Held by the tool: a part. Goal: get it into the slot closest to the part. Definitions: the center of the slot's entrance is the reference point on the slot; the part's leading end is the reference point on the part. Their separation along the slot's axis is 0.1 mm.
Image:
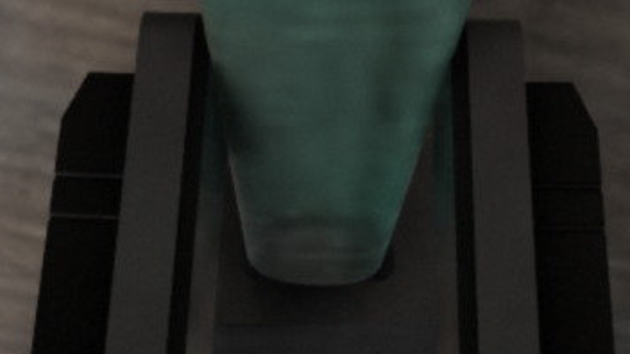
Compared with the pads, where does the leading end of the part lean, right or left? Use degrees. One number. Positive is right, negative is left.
-2
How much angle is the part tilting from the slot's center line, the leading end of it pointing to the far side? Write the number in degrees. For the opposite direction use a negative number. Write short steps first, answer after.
Leading end at (316,256)
50 mm back along its center line: (327,92)
If it were straight, that would be at (319,92)
The difference has a component of 0.8 px to the far side
At about 8.92 px/mm, that's 0.8 / 8.92 = 0.1 mm
Its back end leans asin(0.1 / 50) = 0° that way
Answer: 0
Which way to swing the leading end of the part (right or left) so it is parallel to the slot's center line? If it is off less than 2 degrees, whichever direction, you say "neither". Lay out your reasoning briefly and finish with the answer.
Leading end at (316,256)
50 mm back along its center line: (327,92)
If it were straight, that would be at (319,92)
The difference has a component of 7.1 px right
At about 9.89 px/mm, that's 7.1 / 9.89 = 0.7 mm
Its back end leans asin(0.7 / 50) = 1° that way, so its leading end points left
Answer: neither
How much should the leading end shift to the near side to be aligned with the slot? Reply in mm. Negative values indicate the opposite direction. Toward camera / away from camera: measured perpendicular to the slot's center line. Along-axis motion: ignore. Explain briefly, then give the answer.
Leading end at (316,256), slot at (318,245)
Gap along the axis ≈ 0.1 mm
Pushed straight in, it lands at (316,256)
Its miss has a component of 11.6 px to the near side
Scale that way ≈ 6.94 px/mm
Offset = 11.6 / 6.94 = 1.7 mm
Answer: -1.7
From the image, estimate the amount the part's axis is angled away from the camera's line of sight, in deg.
19
